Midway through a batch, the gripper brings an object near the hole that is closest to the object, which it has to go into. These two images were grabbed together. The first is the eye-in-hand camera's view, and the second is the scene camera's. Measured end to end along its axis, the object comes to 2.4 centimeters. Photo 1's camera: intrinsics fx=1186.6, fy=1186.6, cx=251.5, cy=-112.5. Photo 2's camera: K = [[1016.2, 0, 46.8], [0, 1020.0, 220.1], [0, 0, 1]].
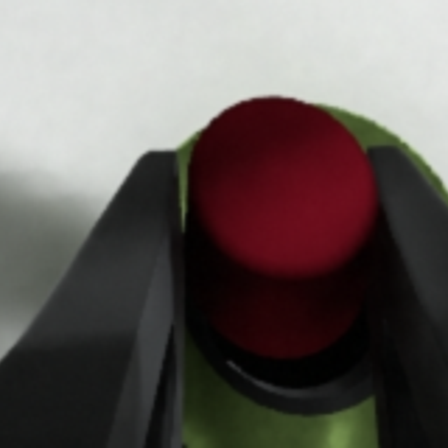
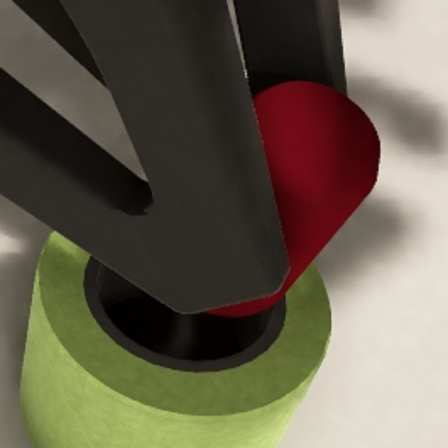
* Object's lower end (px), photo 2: [218, 253]

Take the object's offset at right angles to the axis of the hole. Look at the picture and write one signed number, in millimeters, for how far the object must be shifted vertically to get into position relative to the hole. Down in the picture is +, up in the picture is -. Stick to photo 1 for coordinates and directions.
+2 mm
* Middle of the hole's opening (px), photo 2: [184, 287]
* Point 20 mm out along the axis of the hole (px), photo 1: [316, 279]
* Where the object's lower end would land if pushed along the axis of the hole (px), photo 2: [208, 282]
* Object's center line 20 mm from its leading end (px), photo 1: [298, 194]

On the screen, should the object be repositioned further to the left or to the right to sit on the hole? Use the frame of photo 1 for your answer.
It should be repositioned further to the right.

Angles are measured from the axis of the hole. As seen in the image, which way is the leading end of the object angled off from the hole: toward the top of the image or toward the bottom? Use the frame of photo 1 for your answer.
bottom

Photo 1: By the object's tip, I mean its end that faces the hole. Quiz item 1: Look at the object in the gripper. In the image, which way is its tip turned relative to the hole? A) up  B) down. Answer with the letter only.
B
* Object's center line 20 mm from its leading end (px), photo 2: [295, 157]
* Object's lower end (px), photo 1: [274, 262]
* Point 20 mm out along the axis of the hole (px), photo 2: [221, 171]
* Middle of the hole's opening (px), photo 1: [298, 284]
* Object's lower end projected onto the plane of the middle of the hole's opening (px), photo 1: [271, 264]

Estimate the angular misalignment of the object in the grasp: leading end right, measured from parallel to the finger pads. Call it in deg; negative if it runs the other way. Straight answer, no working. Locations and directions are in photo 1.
-5.3

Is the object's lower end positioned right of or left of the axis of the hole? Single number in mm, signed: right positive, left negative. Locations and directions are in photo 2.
3

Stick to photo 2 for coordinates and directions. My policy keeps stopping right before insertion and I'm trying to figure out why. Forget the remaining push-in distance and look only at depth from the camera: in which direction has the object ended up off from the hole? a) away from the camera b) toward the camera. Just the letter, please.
a

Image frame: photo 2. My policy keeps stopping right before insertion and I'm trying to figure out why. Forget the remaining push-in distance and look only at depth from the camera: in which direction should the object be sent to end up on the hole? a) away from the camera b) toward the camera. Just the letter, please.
b

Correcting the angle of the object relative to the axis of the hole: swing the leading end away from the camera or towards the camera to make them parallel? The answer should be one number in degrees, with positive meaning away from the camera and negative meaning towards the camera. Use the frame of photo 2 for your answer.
-5.6
